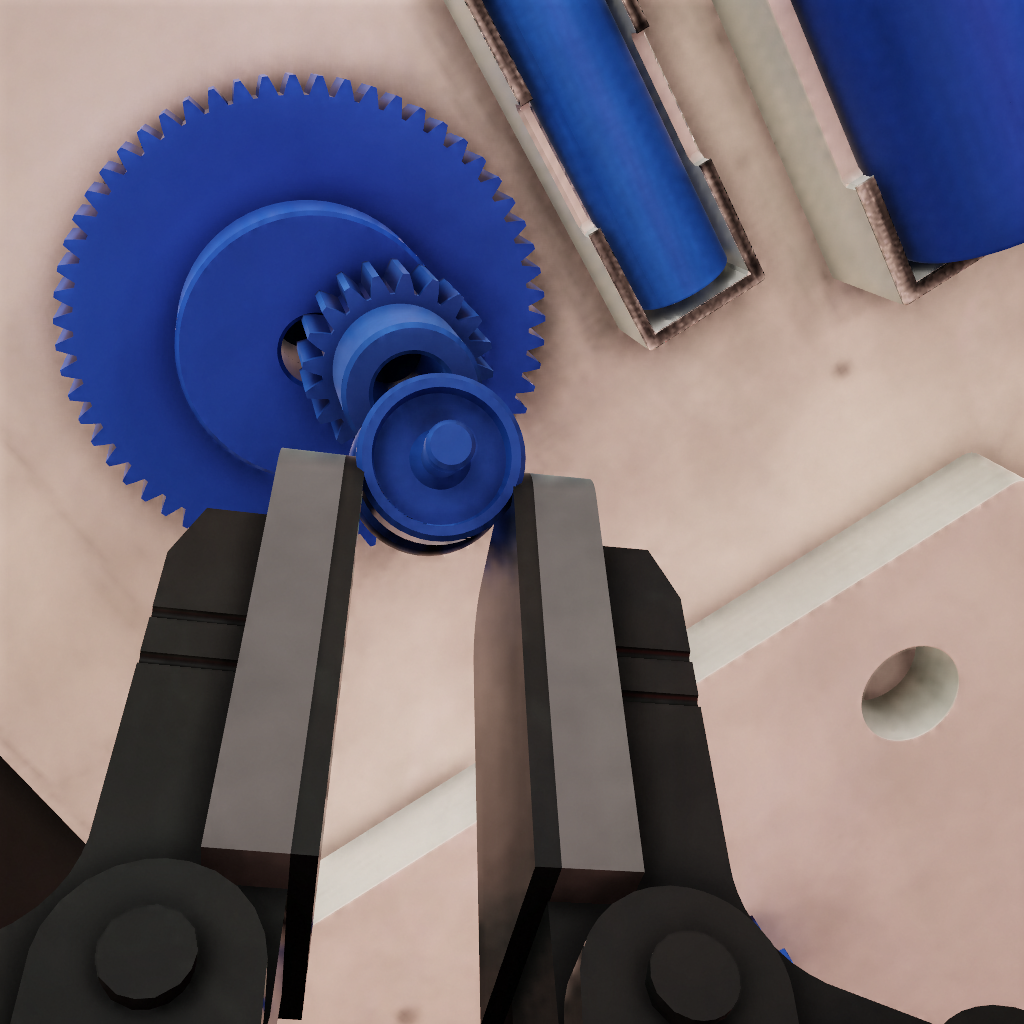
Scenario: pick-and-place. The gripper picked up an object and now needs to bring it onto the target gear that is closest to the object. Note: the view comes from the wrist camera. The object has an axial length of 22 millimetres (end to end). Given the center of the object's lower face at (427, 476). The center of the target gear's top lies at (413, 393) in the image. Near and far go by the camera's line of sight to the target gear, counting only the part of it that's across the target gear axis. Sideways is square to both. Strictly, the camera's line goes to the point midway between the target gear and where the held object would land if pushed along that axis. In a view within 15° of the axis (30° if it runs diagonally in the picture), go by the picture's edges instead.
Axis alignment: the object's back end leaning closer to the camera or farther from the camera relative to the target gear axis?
closer
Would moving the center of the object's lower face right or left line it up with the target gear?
right
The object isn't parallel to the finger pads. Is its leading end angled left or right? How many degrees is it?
left, 0.3°
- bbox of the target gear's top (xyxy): [341, 323, 482, 461]
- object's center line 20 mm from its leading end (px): (448, 448)
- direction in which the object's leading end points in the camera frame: [-0.15, 0.07, 0.99]
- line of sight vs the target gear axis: 17.7°
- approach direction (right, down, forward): [-0.23, -0.35, 0.91]
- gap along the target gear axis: 22 mm
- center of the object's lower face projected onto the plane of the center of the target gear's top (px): (393, 407)
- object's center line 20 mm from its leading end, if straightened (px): (471, 564)
